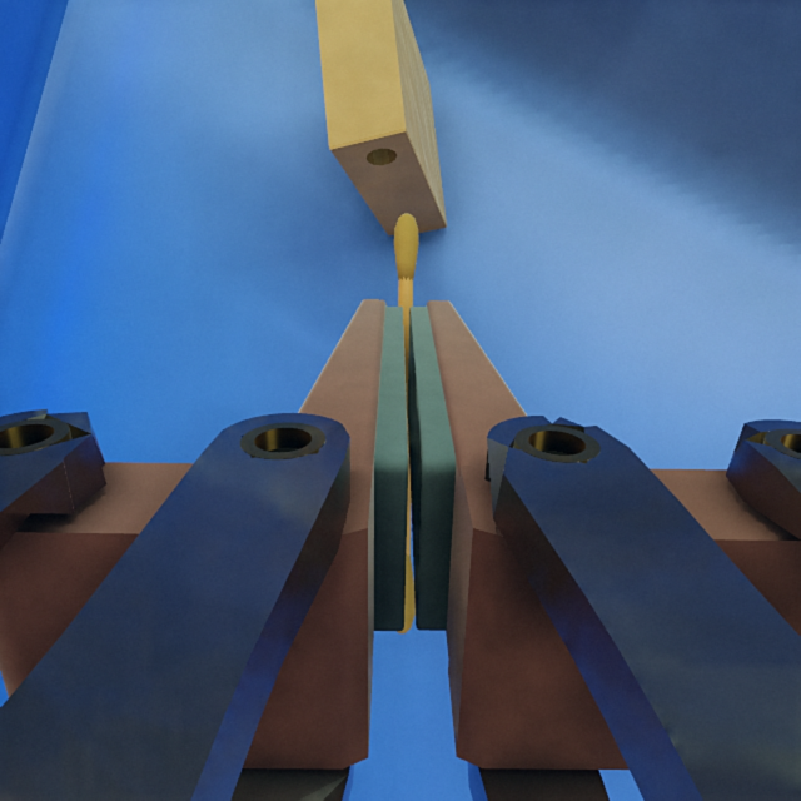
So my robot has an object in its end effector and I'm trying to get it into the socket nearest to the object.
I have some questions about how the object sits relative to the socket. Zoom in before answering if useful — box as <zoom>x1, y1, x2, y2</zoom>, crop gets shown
<zoom>240, 100, 560, 420</zoom>
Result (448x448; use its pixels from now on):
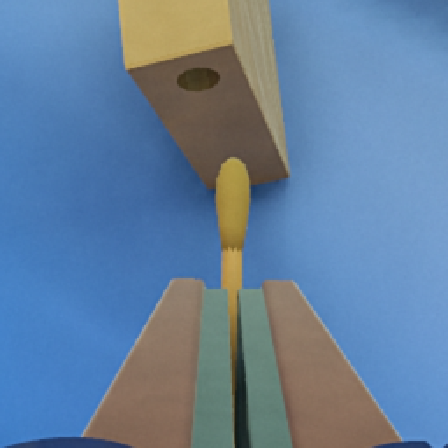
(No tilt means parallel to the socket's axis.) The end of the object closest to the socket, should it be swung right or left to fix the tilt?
It should be swung left.
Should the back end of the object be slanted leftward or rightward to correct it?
It should be slanted rightward.
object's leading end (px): [233, 160]
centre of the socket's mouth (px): [198, 79]
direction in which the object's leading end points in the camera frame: [0.01, -0.99, 0.15]
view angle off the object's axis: 65°
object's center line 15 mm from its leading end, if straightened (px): [245, 263]
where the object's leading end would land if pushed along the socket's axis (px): [223, 71]
